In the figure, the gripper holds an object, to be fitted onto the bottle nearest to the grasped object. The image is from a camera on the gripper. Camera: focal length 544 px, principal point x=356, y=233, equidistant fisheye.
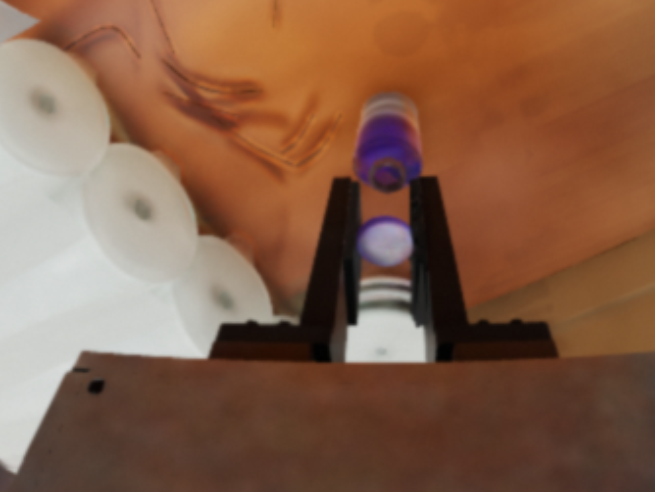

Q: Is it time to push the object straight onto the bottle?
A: No. Tilt the object's tail end 6 degrees to the far side, pivoting on its leading end. Move the object 5 mm to the near side. Then slide it straight on.
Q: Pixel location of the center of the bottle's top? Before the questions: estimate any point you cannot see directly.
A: x=387, y=178
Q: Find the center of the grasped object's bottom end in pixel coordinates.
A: x=385, y=235
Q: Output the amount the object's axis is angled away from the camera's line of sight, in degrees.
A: 34 degrees
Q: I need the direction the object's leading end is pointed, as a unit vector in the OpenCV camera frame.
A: [0.05, -0.56, 0.83]
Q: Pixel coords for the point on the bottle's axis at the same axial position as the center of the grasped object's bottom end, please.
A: x=385, y=224
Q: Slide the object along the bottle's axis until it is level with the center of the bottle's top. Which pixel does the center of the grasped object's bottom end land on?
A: x=386, y=189
